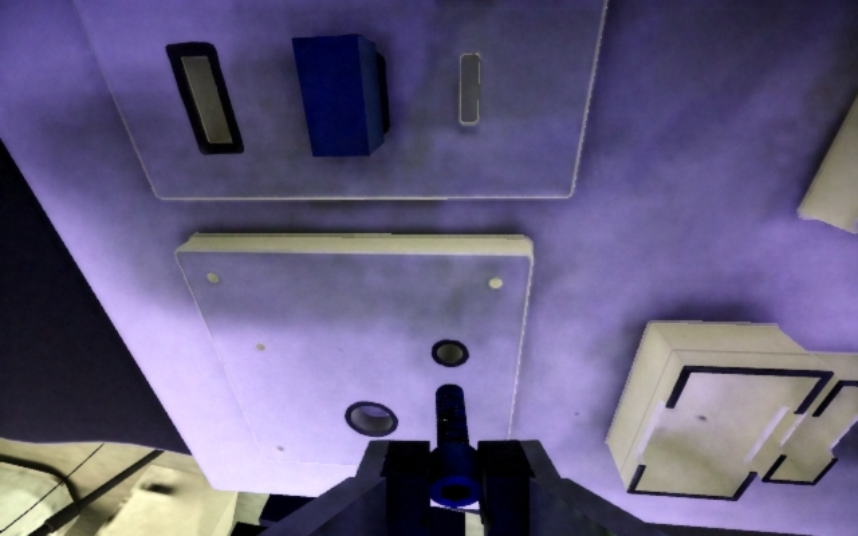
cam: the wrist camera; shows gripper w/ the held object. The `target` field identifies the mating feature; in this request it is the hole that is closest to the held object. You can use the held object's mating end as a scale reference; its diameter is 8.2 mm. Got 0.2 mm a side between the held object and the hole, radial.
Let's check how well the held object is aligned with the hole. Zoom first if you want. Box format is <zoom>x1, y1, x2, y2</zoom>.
<zoom>340, 276, 600, 536</zoom>
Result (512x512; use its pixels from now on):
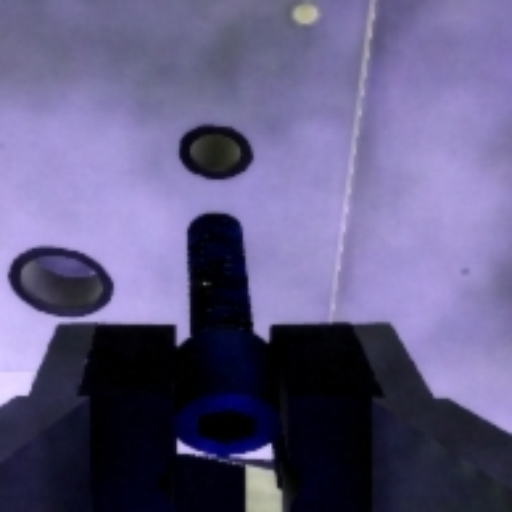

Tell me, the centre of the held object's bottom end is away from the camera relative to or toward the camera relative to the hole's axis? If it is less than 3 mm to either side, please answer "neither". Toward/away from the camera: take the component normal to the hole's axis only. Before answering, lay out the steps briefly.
Leading end at (214, 228), hole at (215, 153)
Gap along the axis ≈ 18.1 mm
Pushed straight in, it lands at (217, 144)
Its miss has a component of 8.6 px toward the camera
Scale that way ≈ 4.31 px/mm
Offset = 8.6 / 4.31 = 2.0 mm
Final answer: neither

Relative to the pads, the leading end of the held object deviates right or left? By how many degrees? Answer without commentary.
left, 1°

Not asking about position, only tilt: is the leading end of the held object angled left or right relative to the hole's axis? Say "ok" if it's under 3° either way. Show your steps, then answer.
Leading end at (214, 228)
20 mm back along its center line: (222, 358)
If it were straight, that would be at (209, 358)
The difference has a component of 12.8 px right
At about 8.08 px/mm, that's 12.8 / 8.08 = 1.6 mm
Its rear end leans asin(1.6 / 20) = 5° that way, so its leading end points left
Final answer: left
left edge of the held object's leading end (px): (186, 228)
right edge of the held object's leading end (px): (242, 228)
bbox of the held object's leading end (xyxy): [186, 209, 242, 247]
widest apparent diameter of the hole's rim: 51 px
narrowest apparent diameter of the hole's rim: 37 px
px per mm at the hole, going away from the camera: 4.3
